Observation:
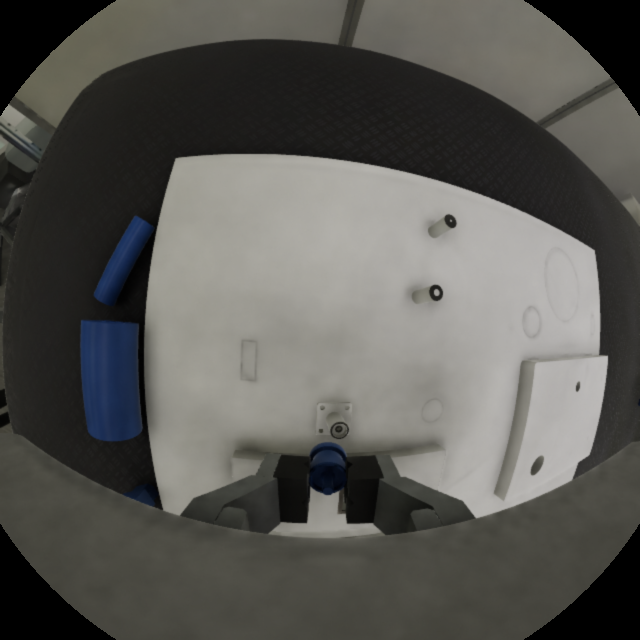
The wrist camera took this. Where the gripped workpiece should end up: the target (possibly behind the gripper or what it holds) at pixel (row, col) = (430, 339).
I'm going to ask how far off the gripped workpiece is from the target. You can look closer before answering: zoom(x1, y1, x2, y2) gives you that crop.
zoom(260, 390, 380, 510)
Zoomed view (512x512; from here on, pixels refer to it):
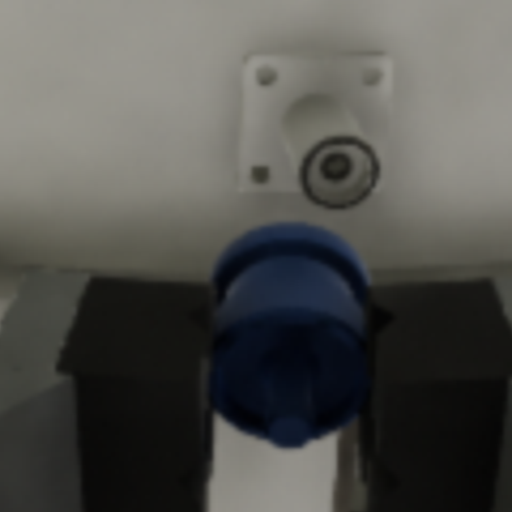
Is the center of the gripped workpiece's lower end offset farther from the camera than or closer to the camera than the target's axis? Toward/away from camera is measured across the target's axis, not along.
Farther
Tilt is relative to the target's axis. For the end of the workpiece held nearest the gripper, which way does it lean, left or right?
left
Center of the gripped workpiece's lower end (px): (289, 290)
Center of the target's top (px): (340, 174)
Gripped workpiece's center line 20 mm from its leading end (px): (289, 415)
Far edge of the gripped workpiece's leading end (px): (315, 352)
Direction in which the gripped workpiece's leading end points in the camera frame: [0.03, 0.02, 1.00]
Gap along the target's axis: 17.2 mm
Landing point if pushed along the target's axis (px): (265, 213)
